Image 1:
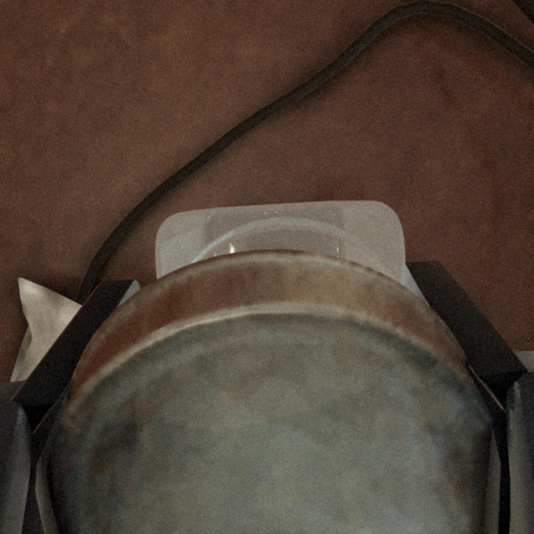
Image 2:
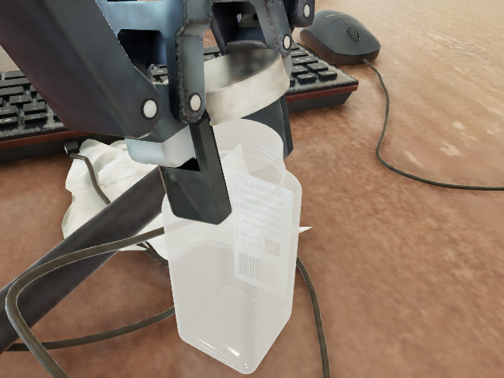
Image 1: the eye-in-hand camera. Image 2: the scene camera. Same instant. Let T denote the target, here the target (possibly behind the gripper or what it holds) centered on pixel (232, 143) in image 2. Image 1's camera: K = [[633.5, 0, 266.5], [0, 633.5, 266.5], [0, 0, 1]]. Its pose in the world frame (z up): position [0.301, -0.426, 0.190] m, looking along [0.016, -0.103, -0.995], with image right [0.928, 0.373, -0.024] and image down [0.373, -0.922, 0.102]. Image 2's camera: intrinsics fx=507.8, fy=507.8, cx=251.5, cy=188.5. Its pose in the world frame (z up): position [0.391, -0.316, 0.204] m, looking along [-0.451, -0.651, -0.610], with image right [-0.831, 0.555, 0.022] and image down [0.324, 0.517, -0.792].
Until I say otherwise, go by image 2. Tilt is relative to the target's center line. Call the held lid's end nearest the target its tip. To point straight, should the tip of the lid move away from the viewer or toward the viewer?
away
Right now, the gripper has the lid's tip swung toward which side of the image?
Right
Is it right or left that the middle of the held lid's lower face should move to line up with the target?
Right
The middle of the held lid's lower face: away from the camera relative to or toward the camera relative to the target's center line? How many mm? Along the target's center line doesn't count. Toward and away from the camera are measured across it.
Away, 4 mm
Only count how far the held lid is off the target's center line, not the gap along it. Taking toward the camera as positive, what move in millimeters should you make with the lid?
4 mm
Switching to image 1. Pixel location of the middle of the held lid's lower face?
[271, 433]
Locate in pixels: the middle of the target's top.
[287, 364]
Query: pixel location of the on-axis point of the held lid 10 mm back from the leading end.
[273, 502]
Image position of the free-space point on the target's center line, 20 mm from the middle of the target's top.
[289, 413]
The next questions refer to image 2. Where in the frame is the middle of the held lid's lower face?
[226, 100]
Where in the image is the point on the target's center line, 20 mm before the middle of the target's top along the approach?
[232, 92]
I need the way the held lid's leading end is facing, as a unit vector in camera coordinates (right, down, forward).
[0.28, 0.85, 0.45]
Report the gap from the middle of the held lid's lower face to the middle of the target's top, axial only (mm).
15 mm
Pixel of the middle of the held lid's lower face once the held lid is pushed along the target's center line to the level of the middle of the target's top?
[226, 137]
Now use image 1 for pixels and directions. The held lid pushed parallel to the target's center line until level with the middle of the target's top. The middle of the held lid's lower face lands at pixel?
[273, 393]
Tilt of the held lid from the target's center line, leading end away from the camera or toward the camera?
Toward
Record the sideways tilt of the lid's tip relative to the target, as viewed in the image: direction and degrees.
Left, 2°
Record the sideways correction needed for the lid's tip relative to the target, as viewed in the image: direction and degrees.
Right, 2°
